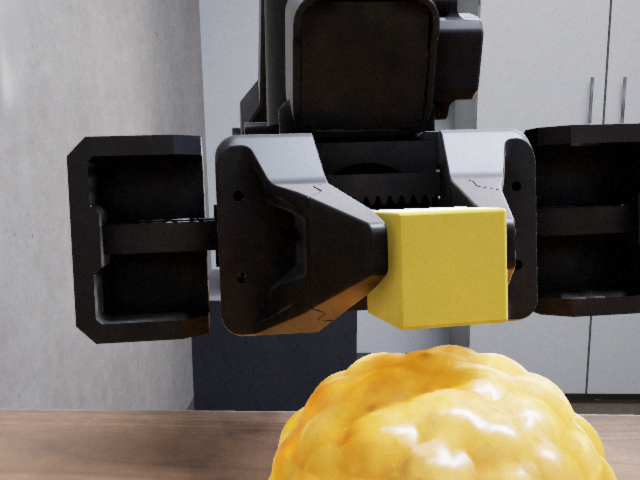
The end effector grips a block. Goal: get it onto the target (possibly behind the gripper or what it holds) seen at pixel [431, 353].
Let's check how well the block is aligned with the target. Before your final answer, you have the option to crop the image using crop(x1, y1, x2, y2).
crop(320, 160, 610, 450)
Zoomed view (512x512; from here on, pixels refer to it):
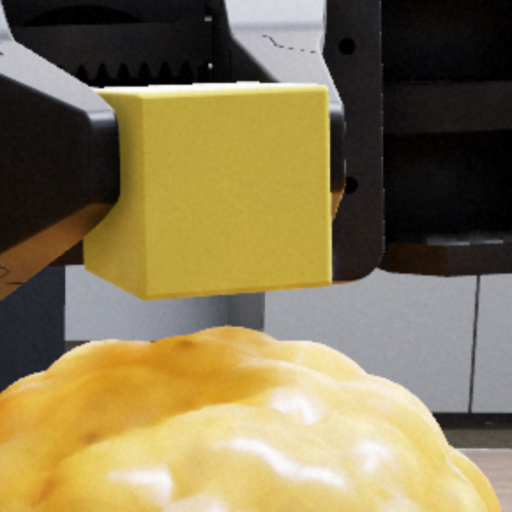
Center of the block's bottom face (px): [201, 278]
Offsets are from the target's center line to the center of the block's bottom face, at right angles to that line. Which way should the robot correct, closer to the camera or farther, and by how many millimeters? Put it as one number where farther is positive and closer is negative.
+3 mm
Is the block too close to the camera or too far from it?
Too close
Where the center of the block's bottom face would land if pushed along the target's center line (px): [200, 348]
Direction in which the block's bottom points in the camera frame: [0.03, 1.00, 0.06]
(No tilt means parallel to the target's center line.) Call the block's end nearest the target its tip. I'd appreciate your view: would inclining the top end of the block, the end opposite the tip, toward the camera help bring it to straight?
Yes
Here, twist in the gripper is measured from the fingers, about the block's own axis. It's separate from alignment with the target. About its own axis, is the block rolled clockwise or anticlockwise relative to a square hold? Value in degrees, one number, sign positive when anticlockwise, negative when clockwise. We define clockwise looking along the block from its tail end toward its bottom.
+5.4
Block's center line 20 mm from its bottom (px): [197, 122]
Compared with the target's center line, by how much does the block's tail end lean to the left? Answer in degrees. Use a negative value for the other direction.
+2.7
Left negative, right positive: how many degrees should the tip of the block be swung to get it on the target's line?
-2.7°
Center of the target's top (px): [197, 341]
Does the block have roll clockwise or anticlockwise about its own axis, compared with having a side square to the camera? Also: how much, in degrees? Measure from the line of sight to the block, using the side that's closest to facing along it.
Anticlockwise, 20.9°
